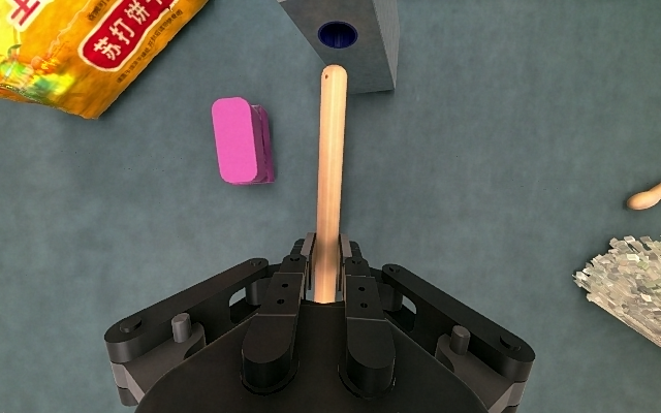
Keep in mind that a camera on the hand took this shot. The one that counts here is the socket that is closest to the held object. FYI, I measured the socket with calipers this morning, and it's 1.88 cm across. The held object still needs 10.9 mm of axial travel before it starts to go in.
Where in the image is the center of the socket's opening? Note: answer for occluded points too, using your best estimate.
[337, 36]

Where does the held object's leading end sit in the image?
[334, 66]

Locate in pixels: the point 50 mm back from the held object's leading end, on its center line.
[330, 154]

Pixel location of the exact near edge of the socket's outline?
[338, 23]

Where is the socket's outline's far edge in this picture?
[337, 46]

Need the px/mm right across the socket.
1.9

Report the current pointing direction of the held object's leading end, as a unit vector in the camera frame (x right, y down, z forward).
[0.05, -0.97, -0.23]

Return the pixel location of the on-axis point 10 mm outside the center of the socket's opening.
[336, 55]

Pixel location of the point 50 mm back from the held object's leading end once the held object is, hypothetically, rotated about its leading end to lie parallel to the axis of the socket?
[330, 153]

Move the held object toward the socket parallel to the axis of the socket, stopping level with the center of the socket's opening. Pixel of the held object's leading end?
[335, 46]

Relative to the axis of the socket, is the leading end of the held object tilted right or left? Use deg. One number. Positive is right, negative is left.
0

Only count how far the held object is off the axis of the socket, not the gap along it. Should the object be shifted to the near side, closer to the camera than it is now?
Yes

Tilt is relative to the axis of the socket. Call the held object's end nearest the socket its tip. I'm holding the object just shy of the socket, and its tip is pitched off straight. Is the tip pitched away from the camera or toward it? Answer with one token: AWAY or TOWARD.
TOWARD

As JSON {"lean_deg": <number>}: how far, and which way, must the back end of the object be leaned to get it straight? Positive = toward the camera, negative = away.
{"lean_deg": 7}
